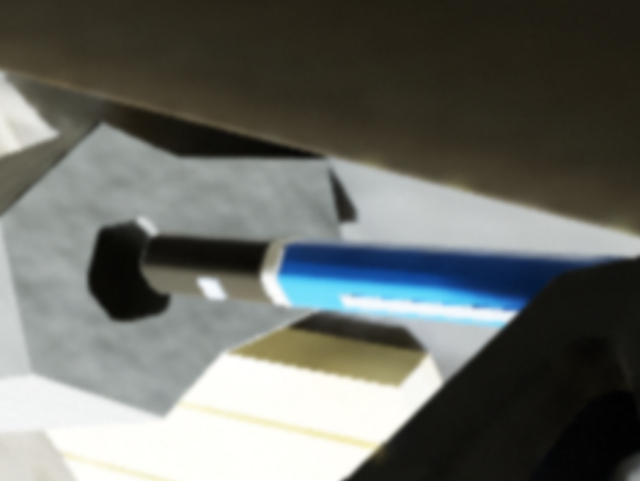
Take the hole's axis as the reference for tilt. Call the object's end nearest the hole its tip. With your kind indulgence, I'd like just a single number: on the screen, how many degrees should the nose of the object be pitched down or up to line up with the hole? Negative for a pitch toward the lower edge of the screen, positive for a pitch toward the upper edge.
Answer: -10°
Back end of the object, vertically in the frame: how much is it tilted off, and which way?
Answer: 10°, down
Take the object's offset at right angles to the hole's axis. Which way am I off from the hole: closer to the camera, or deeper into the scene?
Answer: Closer to the camera.
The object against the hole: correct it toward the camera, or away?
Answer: away
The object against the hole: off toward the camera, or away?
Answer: toward the camera
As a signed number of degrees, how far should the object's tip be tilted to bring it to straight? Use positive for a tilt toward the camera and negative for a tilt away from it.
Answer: -6°
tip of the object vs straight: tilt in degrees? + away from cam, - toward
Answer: -6°
